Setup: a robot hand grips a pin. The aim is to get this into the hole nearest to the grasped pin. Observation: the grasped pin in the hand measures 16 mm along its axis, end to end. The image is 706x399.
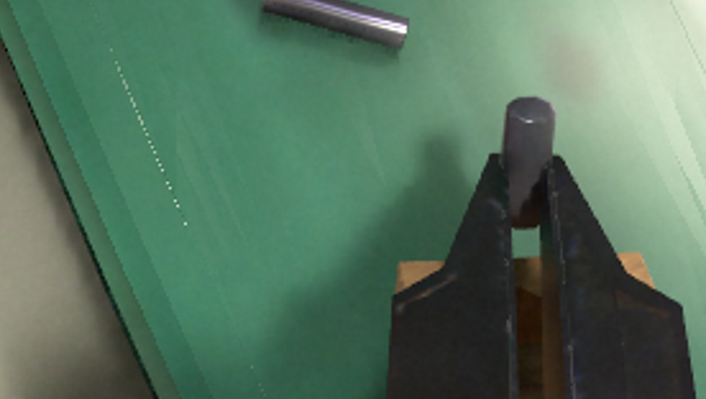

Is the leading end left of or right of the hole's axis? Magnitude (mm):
0 mm

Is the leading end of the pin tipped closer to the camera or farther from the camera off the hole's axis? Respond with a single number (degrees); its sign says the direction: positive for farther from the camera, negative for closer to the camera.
5.4

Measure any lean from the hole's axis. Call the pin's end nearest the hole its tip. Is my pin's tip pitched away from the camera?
Yes.

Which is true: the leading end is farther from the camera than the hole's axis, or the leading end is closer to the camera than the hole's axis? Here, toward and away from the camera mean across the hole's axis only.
Farther

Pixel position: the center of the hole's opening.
(509, 315)

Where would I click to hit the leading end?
(520, 215)

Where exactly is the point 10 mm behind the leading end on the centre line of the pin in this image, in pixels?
(527, 147)

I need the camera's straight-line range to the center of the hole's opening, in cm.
19.6 cm

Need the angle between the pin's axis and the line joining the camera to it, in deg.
50.5

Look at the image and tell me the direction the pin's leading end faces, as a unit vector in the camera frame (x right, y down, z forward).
[-0.08, 0.84, 0.53]

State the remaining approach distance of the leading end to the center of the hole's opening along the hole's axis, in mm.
8 mm

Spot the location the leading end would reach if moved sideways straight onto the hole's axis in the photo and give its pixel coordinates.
(514, 256)

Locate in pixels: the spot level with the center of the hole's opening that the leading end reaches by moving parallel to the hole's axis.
(514, 273)
